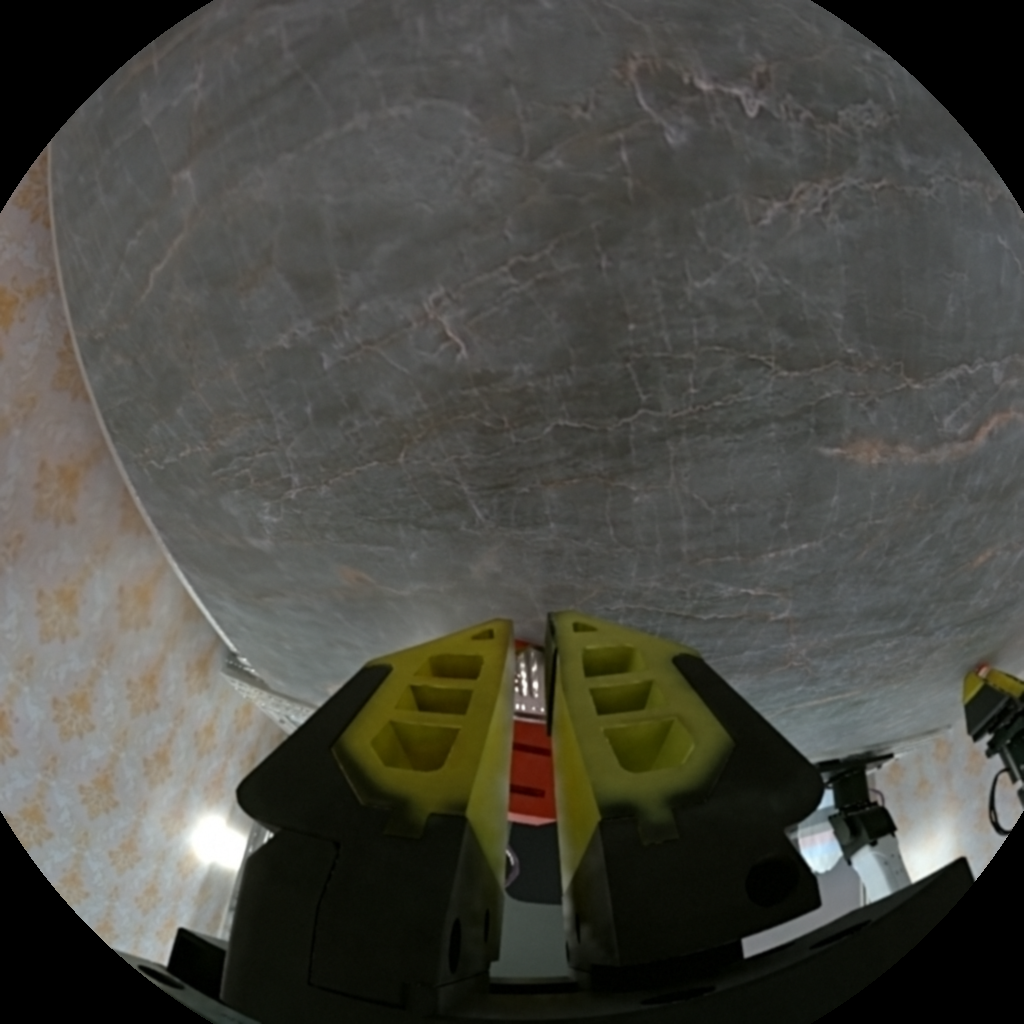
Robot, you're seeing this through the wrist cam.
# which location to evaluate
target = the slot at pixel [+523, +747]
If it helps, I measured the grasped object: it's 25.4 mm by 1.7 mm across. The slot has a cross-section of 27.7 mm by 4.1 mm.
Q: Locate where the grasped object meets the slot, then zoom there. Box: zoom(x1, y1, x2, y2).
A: zoom(370, 590, 650, 870)
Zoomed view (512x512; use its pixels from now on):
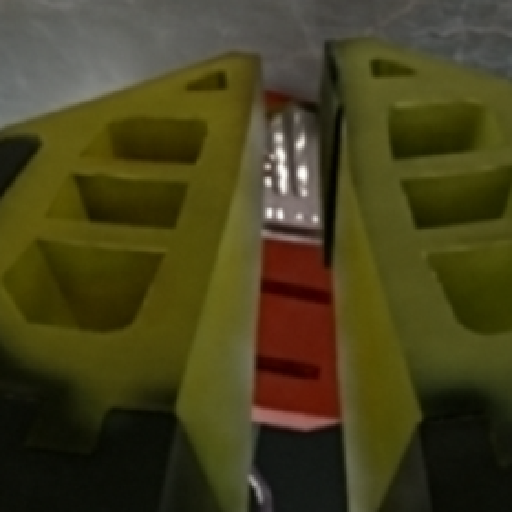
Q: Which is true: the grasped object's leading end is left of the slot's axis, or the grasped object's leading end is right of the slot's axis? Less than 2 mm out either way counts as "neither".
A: Left
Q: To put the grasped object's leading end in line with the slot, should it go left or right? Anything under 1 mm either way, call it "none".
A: Right
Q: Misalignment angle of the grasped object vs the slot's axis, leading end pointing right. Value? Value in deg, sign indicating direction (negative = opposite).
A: +15
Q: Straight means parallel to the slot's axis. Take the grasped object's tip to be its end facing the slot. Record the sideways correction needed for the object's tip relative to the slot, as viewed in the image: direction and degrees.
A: Left, 15°
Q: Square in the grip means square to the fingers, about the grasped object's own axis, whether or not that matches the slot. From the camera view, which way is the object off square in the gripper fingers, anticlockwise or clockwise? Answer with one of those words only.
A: clockwise
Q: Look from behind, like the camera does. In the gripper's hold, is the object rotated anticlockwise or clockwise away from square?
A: It's rotated clockwise by 10 degrees.
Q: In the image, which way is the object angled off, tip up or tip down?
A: Tip down
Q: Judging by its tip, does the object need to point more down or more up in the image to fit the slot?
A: up
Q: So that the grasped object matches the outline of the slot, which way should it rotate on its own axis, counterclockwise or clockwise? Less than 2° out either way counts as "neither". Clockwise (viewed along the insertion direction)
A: neither
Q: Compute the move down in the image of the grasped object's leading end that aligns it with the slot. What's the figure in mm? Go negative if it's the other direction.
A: -4.3
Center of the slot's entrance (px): [279, 288]
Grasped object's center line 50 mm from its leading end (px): [293, 107]
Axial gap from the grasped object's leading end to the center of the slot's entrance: 57.5 mm
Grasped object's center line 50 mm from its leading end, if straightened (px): [395, 121]
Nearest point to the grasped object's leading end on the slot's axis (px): [348, 218]
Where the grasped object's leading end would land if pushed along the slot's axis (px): [242, 302]
